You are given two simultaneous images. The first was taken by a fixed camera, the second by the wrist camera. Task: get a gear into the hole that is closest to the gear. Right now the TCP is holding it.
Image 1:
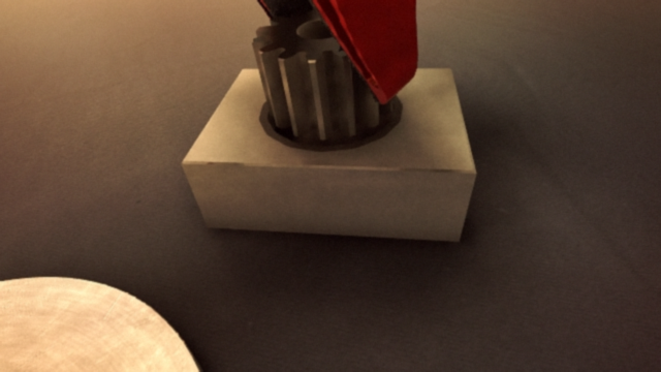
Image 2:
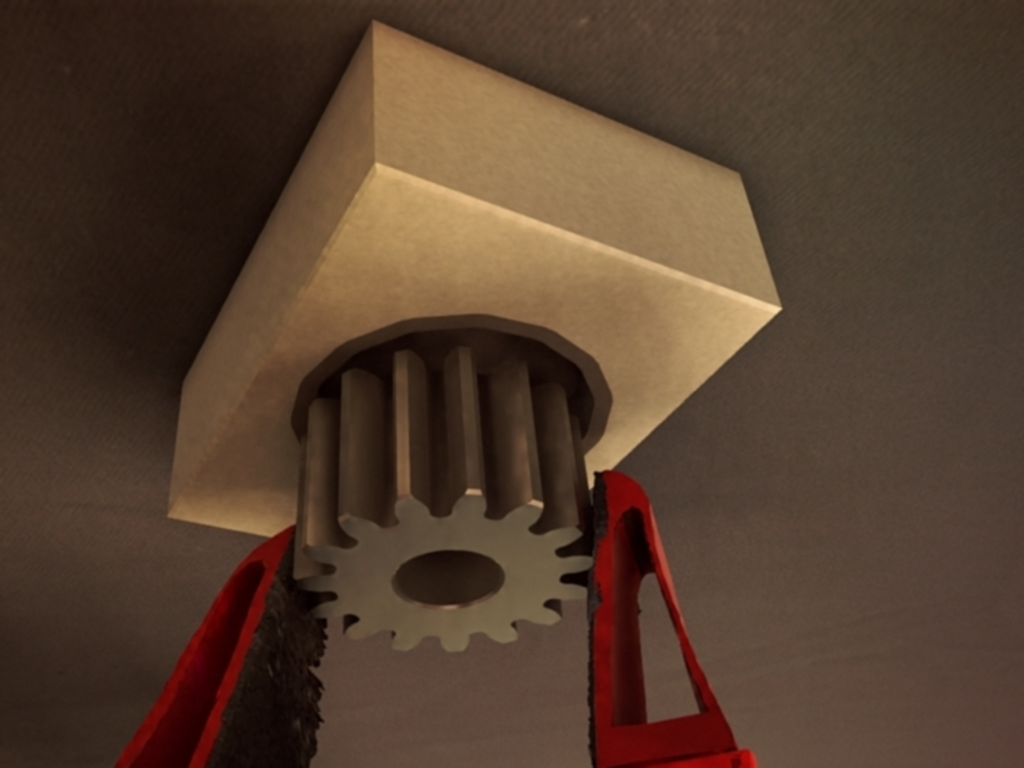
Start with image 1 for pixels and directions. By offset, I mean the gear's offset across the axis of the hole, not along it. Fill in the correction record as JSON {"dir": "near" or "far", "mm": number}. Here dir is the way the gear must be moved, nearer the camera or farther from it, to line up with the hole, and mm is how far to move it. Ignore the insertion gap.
{"dir": "far", "mm": 2.0}
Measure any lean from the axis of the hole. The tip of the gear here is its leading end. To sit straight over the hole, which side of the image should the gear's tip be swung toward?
Left
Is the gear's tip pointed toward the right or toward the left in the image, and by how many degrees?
Toward the right, 3°
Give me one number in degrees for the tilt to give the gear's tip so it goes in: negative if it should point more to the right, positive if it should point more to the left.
+3°
